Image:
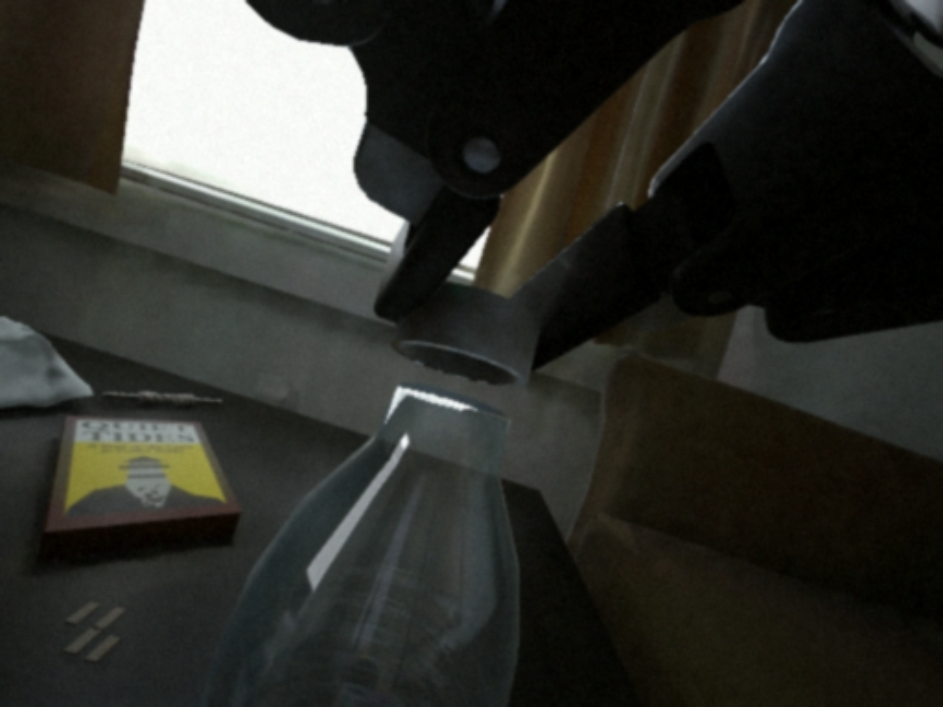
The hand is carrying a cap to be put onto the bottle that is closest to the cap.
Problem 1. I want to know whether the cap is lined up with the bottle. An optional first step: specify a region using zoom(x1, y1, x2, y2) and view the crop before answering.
zoom(320, 250, 560, 490)
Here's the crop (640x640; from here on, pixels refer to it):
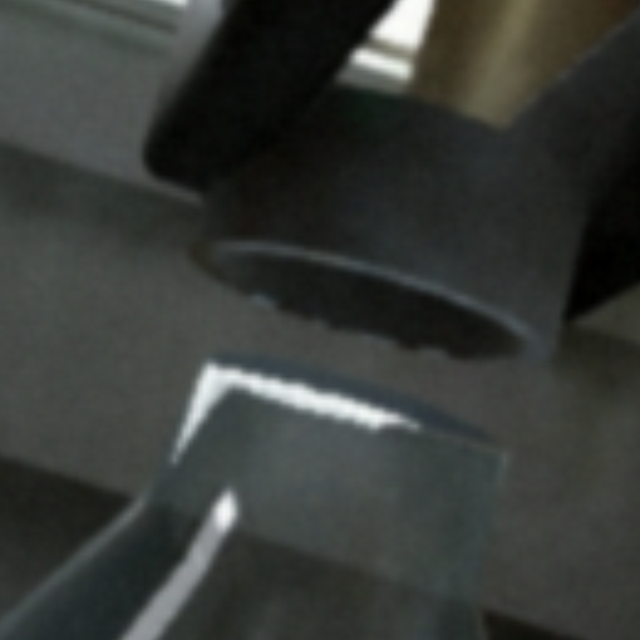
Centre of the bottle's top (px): (358, 403)
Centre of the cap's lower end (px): (369, 308)
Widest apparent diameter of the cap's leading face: 379 px
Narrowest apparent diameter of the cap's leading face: 71 px
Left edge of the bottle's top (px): (207, 355)
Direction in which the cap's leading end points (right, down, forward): [-0.26, 0.94, -0.22]
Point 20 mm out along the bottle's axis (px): (435, 165)
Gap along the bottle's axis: 7.6 mm
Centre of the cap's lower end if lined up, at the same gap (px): (387, 313)
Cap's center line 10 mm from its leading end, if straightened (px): (408, 188)
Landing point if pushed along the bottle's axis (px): (340, 399)

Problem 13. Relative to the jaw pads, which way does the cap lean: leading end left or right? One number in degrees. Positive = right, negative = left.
-1

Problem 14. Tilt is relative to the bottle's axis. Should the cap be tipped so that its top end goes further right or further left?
right

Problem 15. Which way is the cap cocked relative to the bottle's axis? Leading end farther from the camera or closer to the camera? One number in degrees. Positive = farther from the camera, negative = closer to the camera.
-15

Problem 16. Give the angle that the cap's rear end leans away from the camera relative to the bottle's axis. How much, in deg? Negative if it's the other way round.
15
